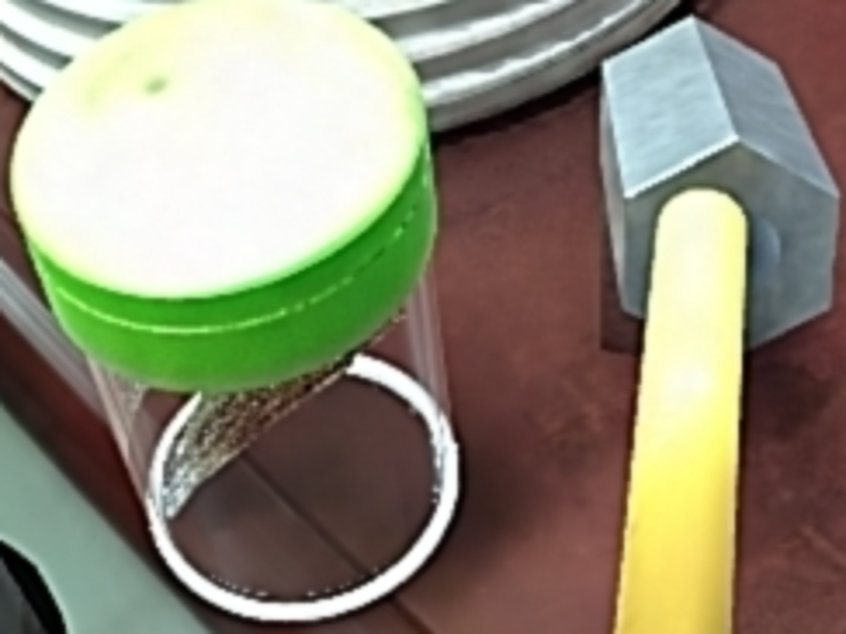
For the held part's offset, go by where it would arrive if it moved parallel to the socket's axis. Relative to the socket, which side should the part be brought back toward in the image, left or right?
Right
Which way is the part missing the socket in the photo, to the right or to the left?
It's missing it to the left.
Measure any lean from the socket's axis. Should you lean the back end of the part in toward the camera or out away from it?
toward
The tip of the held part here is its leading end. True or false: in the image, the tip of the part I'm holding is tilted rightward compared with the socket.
True
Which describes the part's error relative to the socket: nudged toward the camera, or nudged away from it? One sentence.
It's nudged toward the camera.
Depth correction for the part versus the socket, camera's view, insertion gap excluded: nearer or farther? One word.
farther
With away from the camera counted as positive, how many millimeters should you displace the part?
5.2 mm
